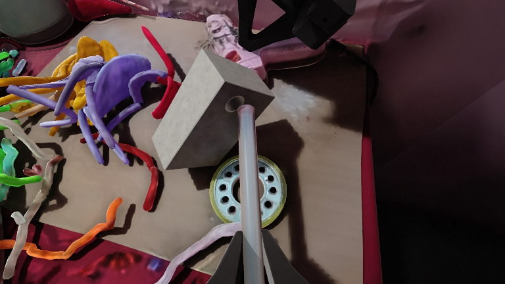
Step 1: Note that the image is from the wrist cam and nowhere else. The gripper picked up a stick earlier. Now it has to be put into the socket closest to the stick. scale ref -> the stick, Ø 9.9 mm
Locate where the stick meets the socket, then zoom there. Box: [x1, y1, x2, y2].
[210, 60, 310, 160]
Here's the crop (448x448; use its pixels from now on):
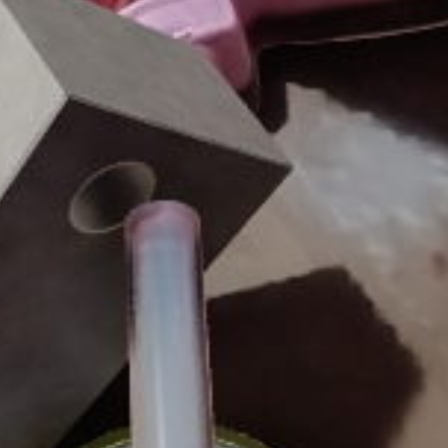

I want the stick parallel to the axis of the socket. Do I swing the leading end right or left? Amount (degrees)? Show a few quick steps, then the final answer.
Leading end at (162, 221)
20 mm back along its center line: (169, 357)
If it were straight, that would be at (239, 332)
The difference has a component of 72.2 px left
At about 7.96 px/mm, that's 72.2 / 7.96 = 9.1 mm
Its tail end leans asin(9.1 / 20) = 27° that way, so its leading end points right
=> left, 27 degrees

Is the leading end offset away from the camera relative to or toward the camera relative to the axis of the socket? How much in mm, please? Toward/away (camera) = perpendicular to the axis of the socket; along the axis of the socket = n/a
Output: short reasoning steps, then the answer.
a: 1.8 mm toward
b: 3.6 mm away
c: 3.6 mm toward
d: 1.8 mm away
Leading end at (162, 221), socket at (113, 198)
Gap along the axis ≈ 5.0 mm
Pushed straight in, it lands at (144, 195)
Its miss has a component of 15.7 px away from the camera
Scale that way ≈ 4.36 px/mm
Offset = 15.7 / 4.36 = 3.6 mm
=> b

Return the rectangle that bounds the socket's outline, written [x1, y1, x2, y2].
[73, 164, 151, 230]

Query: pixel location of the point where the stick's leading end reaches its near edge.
(150, 201)

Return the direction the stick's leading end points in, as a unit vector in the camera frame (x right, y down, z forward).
[-0.05, -0.92, 0.39]

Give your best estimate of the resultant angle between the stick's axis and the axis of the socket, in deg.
27 degrees
